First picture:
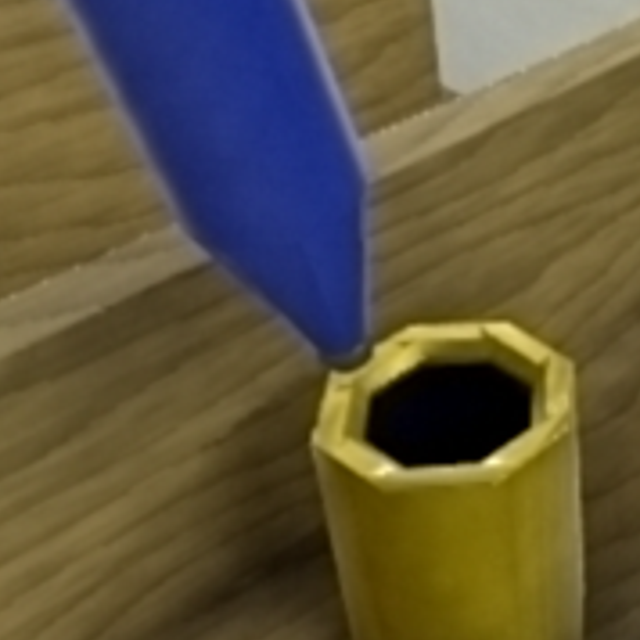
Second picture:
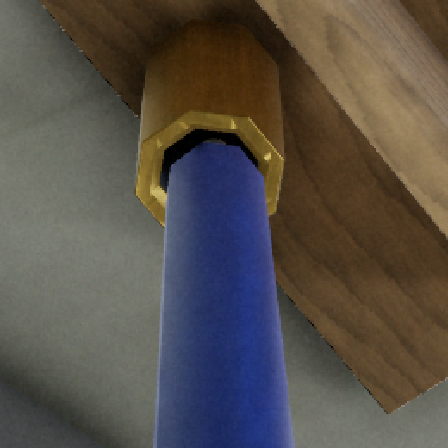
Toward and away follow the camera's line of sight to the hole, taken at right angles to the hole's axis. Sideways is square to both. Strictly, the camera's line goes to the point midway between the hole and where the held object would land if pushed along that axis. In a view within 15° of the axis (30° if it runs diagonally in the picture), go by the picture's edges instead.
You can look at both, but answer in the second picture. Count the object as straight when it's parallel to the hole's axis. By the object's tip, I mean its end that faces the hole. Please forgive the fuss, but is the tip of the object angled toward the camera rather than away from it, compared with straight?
No
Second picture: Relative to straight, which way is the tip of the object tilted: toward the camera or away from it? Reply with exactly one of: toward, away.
away
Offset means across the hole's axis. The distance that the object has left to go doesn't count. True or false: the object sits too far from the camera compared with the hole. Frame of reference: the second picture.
False
